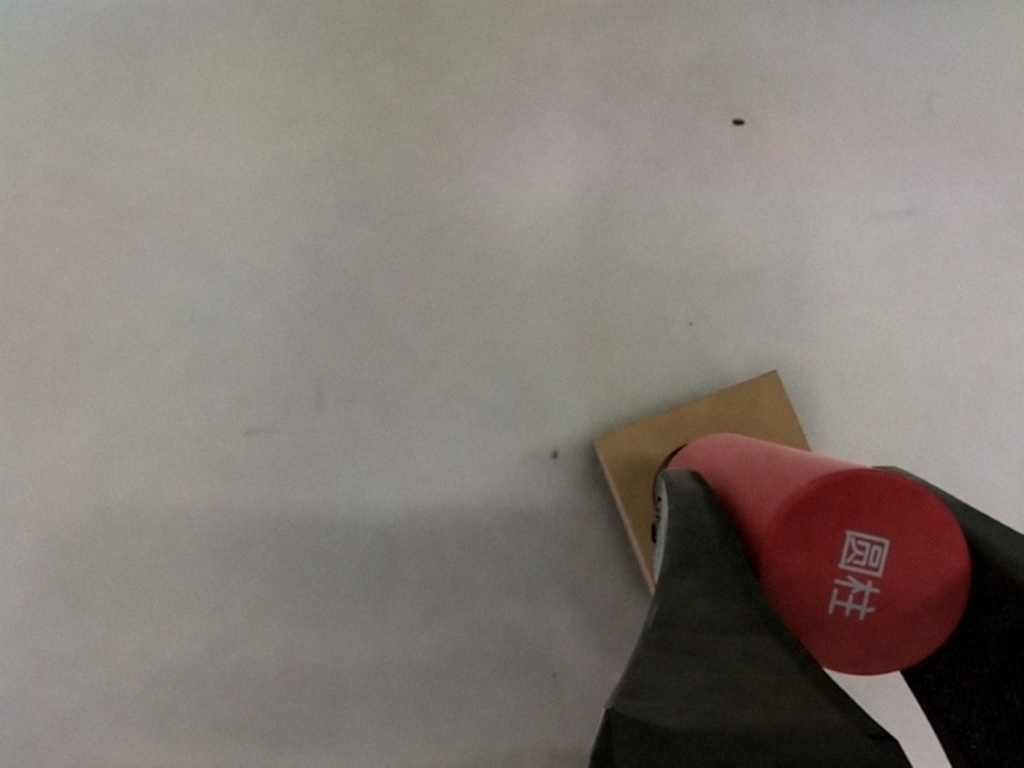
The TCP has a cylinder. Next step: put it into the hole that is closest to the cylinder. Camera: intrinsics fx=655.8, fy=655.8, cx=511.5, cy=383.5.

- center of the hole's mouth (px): [709, 494]
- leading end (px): [723, 495]
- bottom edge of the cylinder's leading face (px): [723, 558]
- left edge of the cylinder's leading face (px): [659, 495]
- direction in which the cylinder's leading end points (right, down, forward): [0.03, -0.02, 1.00]

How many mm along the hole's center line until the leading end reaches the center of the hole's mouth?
Hard to tell when looking along the axis: roughly 24 to 44 mm. A side view would settle it.
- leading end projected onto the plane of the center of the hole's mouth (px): [700, 488]

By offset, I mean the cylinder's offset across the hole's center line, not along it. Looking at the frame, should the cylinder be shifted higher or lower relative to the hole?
Lower

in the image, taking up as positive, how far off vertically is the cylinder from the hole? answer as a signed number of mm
+1.7 mm

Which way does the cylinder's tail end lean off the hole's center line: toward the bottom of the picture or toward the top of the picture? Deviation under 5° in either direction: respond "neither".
down

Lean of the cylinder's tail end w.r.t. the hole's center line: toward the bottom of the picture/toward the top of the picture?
down

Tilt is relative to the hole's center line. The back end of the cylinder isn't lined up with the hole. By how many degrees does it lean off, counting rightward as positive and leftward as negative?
+4°

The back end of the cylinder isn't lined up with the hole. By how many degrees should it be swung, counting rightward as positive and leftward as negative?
-4°
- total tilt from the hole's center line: 8°
